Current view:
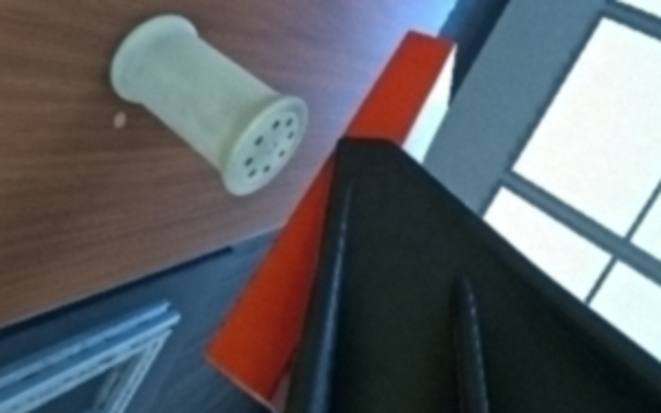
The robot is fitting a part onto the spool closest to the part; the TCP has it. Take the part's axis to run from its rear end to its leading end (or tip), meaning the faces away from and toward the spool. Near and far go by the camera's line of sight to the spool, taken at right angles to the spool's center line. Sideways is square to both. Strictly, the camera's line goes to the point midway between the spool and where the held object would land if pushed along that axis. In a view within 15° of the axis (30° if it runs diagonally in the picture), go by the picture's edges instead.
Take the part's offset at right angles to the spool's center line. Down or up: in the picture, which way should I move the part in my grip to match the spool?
down
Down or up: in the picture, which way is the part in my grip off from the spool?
up
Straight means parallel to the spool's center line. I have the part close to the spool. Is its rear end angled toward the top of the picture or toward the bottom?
Top
